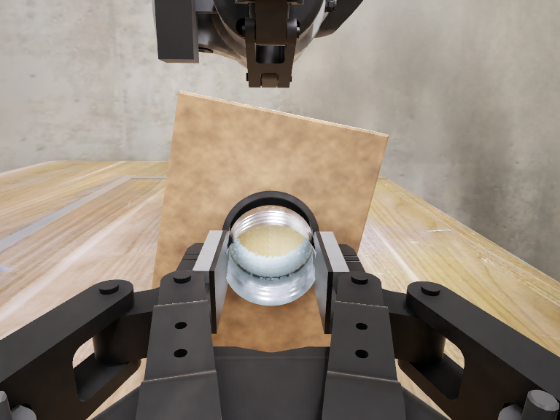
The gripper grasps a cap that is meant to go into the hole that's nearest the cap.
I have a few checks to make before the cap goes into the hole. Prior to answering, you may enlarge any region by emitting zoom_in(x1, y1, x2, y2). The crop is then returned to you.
zoom_in(190, 140, 330, 280)
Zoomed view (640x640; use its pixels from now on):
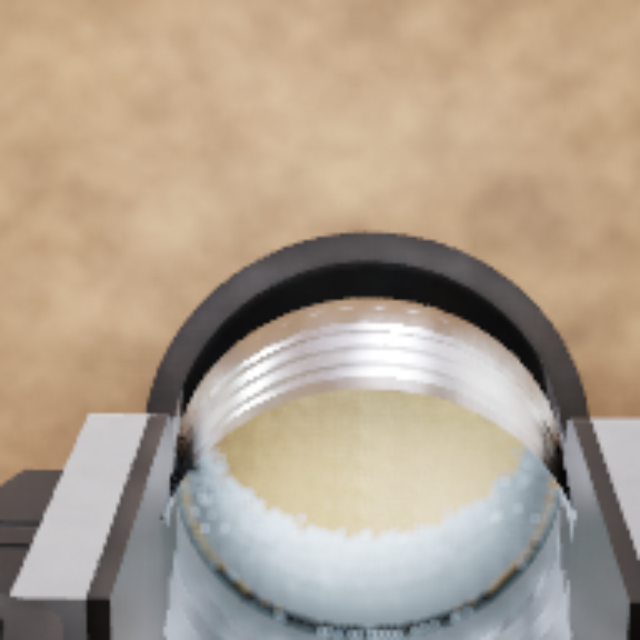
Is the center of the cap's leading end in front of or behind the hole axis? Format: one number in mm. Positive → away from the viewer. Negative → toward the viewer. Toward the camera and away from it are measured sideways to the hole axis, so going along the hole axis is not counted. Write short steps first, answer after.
Leading end at [368, 471], hole at [367, 451]
Gap along the axis ≈ 5.5 mm
Pushed straight in, it lands at [367, 452]
Its miss has a component of 0.6 px away from the viewer
Scale that way ≈ 10.14 px/mm
Offset = 0.6 / 10.14 = 0.1 mm
Answer: +0.1
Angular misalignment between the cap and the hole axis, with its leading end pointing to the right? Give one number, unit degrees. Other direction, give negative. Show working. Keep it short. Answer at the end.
Leading end at [368, 471]
10 mm back along its center line: [369, 528]
If it were straight, that would be at [371, 510]
The difference has a component of 3.5 px to the left
At about 11.7 px/mm, that's 3.5 / 11.7 = 0.3 mm
Its tail end leans asin(0.3 / 10) = 2° that way, so its leading end points to the right
Answer: +2
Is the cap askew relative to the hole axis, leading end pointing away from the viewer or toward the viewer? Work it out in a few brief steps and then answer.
Leading end at [368, 471]
10 mm back along its center line: [369, 528]
If it were straight, that would be at [371, 510]
The difference has a component of 18.1 px away from the viewer
At about 10.99 px/mm, that's 18.1 / 10.99 = 1.6 mm
Its tail end leans asin(1.6 / 10) = 9° that way, so its leading end points toward the viewer
Answer: toward
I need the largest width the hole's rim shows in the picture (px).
390
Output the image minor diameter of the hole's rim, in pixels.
368
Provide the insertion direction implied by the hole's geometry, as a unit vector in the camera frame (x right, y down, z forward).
[-0.04, -0.25, 0.97]
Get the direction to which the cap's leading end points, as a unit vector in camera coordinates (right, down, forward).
[-0.02, -0.41, 0.91]
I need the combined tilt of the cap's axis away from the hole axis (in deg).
10
